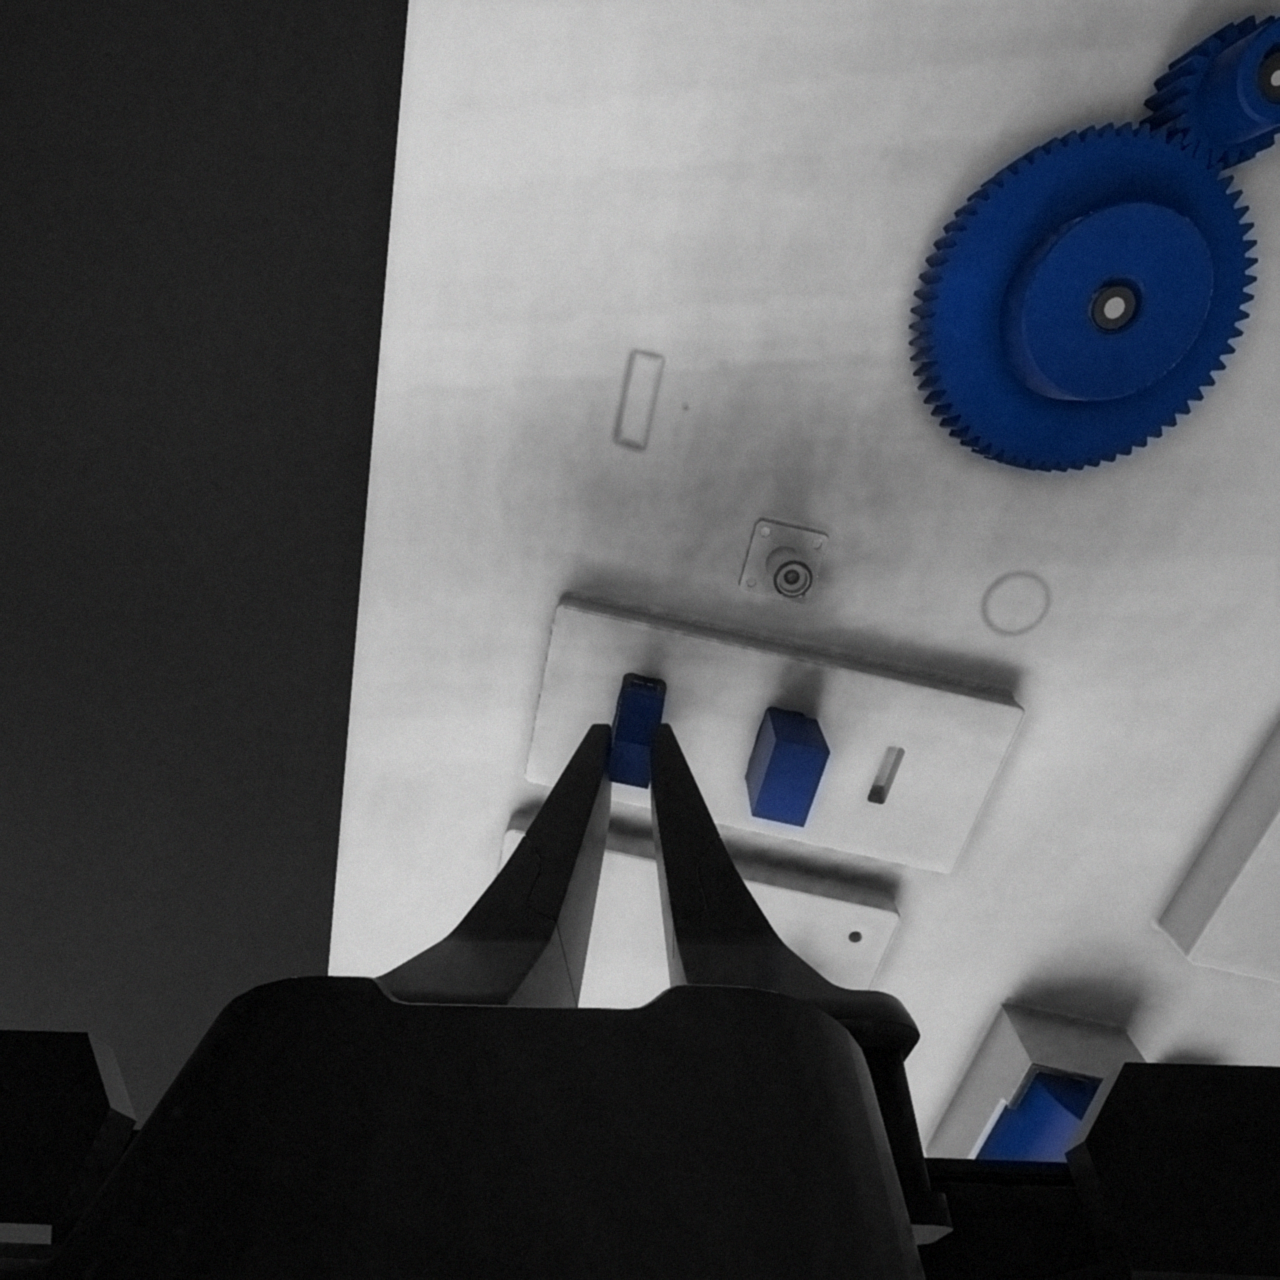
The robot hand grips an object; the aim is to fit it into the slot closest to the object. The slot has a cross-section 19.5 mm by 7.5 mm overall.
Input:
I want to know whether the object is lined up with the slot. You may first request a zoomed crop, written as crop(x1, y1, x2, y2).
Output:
crop(550, 640, 740, 830)
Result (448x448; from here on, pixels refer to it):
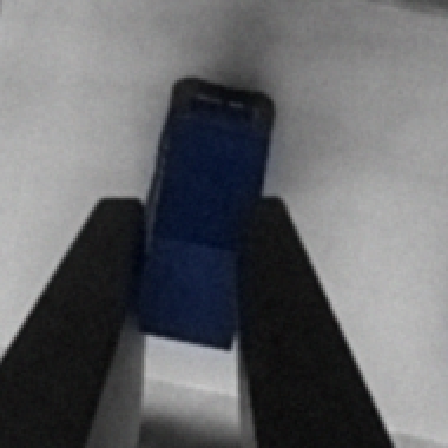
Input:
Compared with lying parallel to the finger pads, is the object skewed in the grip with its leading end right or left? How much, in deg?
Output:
0 degrees
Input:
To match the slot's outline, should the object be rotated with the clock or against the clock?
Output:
with
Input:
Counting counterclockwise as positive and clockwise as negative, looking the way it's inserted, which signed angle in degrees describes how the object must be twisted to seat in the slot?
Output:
-2°
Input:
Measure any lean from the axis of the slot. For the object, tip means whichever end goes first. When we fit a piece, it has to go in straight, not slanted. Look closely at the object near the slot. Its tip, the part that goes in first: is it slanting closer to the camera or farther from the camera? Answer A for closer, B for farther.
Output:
B
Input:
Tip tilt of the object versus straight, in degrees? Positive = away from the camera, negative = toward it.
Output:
+4°
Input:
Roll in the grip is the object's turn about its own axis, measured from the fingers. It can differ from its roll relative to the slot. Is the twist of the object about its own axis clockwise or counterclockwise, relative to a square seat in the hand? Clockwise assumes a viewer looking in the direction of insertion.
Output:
Clockwise
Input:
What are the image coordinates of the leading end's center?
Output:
(206, 184)
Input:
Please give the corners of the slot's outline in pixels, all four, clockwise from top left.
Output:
(189, 92), (259, 108), (218, 269), (151, 254)
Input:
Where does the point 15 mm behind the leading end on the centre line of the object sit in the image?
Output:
(198, 242)
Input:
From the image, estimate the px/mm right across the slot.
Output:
9.4
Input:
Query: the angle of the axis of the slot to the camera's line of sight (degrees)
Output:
26
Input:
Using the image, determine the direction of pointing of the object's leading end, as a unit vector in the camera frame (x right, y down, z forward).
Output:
[0.05, -0.27, 0.96]
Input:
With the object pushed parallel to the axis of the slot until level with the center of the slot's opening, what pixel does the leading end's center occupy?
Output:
(206, 180)
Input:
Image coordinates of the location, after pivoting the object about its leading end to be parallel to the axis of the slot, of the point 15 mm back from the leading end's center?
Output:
(197, 252)
